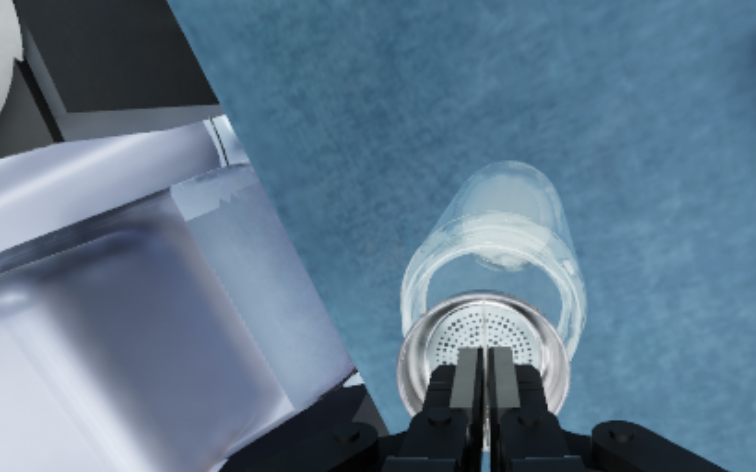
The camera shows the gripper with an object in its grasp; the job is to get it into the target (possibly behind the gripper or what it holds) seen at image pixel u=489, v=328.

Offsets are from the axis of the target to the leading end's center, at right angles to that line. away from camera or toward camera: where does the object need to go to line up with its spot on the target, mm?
toward camera, 6.1 mm
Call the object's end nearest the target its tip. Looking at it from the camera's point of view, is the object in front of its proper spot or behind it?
behind
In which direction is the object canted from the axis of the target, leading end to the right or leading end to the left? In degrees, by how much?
Left, 3.3 deg
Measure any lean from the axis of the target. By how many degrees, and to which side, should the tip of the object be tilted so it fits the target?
3.3° to the right
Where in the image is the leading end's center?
(484, 357)
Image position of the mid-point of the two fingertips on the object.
(485, 389)
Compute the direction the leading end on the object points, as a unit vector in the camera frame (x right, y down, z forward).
[0.00, -0.35, 0.94]
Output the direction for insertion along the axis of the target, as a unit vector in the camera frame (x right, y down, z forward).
[0.07, -0.38, 0.92]
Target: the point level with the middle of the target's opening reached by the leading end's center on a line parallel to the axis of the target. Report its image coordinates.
(486, 344)
